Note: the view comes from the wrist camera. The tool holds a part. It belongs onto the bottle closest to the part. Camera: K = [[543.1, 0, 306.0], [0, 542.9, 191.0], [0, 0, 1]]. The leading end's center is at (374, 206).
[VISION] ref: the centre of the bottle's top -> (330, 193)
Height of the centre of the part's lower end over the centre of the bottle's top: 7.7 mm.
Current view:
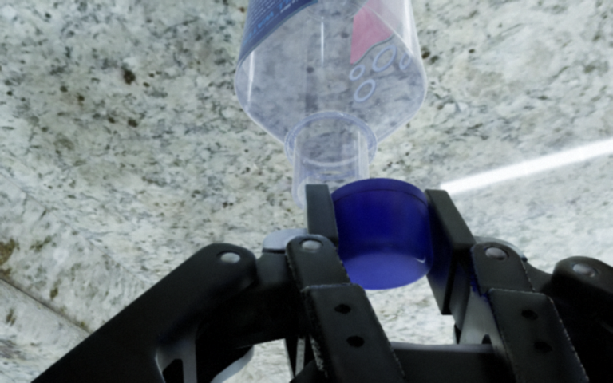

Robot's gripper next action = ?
Tilt the part's back end 8° to the near side, pivoting on its leading end. Shift the part 14 mm left and 2 mm to the far side. Then push it straight on.
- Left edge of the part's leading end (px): (323, 208)
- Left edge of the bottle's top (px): (291, 195)
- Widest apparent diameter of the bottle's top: 79 px
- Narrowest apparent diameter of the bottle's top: 51 px
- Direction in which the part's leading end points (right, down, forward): [0.00, -0.84, 0.55]
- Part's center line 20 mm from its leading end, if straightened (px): (378, 261)
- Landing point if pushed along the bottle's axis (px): (373, 187)
